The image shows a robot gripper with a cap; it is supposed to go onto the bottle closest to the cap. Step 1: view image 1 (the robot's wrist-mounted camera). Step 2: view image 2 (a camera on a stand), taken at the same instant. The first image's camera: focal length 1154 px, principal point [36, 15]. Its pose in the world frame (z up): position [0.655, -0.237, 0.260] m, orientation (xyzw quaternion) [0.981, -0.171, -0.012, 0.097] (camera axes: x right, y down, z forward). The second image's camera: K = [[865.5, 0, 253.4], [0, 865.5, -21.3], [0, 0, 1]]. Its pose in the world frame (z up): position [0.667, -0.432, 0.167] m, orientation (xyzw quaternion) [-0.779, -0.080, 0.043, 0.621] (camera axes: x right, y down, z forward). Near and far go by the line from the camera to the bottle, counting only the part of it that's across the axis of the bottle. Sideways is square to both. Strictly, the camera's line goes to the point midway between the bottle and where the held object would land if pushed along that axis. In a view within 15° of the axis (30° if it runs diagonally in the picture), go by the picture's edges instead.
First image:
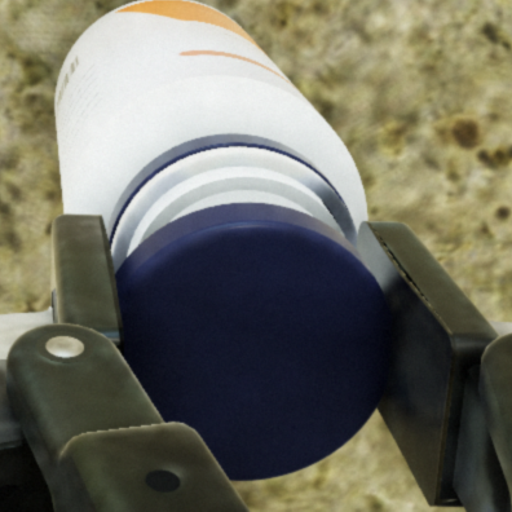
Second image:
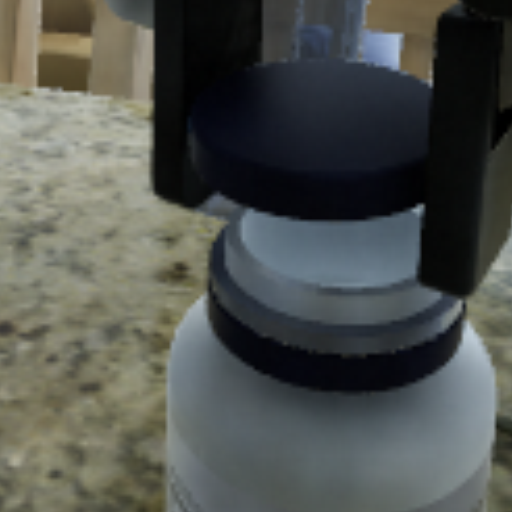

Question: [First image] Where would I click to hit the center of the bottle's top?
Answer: [241, 284]
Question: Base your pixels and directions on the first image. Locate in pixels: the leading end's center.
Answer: [239, 331]
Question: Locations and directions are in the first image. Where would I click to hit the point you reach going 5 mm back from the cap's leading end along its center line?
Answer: [246, 352]
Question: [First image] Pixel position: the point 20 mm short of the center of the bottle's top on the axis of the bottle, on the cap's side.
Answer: [270, 350]
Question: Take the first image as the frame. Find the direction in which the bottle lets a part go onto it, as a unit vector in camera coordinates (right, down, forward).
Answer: [-0.01, -0.19, 0.98]
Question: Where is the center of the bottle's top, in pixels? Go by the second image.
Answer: [337, 231]
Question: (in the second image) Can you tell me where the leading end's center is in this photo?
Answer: [323, 148]
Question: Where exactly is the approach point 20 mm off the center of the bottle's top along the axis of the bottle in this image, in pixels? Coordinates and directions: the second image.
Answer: [345, 104]
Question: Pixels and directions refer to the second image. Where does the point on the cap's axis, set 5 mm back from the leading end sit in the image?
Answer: [324, 117]
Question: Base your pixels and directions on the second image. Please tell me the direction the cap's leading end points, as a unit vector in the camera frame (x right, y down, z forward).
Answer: [0.01, 0.96, 0.29]
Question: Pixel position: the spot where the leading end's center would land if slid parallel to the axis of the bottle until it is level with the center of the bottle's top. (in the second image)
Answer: [319, 229]
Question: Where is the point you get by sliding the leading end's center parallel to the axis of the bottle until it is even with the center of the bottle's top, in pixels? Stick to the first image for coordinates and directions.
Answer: [223, 290]
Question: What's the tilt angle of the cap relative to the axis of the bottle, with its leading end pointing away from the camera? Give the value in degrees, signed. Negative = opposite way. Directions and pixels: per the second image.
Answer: 4
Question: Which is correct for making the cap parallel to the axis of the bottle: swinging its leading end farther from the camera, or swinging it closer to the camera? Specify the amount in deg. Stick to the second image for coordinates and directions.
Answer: closer, 4 deg
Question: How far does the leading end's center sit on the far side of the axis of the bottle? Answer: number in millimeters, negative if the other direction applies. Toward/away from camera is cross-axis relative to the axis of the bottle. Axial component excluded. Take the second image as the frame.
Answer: 0.1
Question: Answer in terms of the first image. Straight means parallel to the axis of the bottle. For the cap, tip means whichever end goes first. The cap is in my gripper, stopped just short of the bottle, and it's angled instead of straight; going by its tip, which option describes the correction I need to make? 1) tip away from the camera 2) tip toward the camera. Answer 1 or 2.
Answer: 1
